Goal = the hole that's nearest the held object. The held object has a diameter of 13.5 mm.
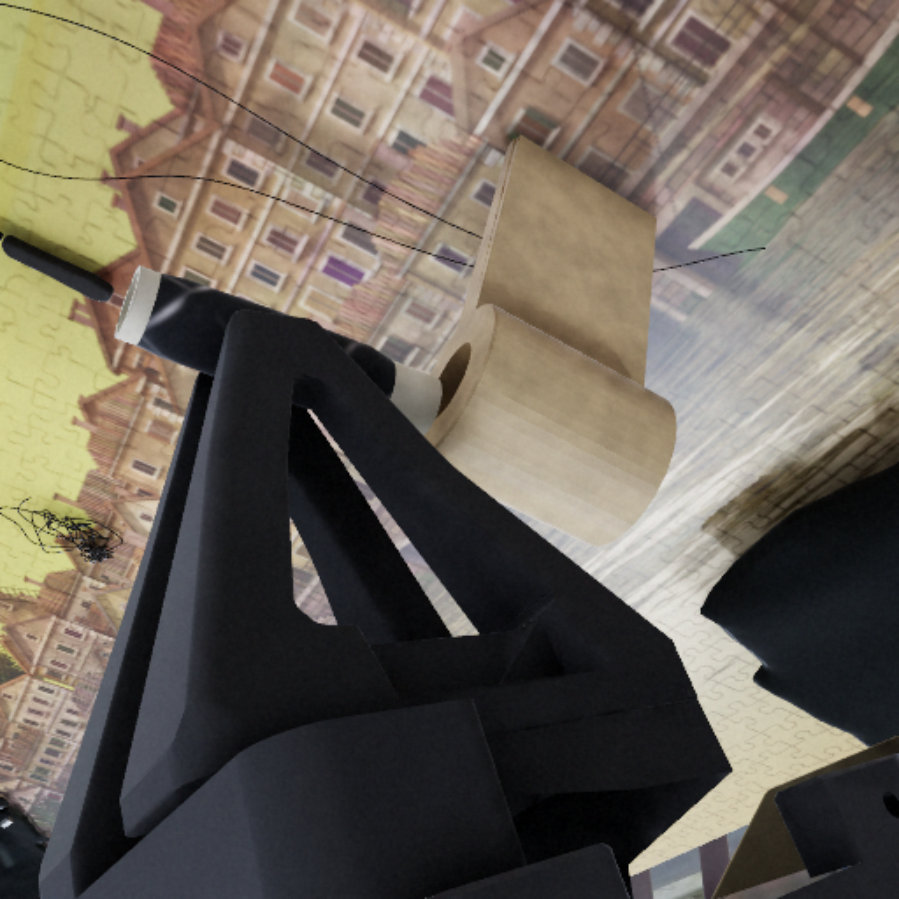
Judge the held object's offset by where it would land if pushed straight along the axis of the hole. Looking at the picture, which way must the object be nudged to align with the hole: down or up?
Up

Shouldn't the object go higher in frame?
Yes

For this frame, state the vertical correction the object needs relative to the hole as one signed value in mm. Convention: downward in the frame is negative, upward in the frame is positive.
+6.2 mm

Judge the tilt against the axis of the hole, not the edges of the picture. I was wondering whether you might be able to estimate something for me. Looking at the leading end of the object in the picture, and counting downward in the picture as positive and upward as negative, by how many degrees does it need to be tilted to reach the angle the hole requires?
+6°

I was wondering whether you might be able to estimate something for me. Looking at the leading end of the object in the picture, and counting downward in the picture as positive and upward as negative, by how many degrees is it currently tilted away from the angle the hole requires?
-6°

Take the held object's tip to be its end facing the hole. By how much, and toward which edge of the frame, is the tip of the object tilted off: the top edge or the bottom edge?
6° toward the top edge

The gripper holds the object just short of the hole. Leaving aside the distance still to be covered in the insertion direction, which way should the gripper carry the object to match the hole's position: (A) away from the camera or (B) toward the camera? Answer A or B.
A

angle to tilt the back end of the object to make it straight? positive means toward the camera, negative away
-10°

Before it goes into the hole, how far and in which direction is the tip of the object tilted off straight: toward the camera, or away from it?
10° away from the camera

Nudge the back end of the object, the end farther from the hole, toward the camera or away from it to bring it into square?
Away from it
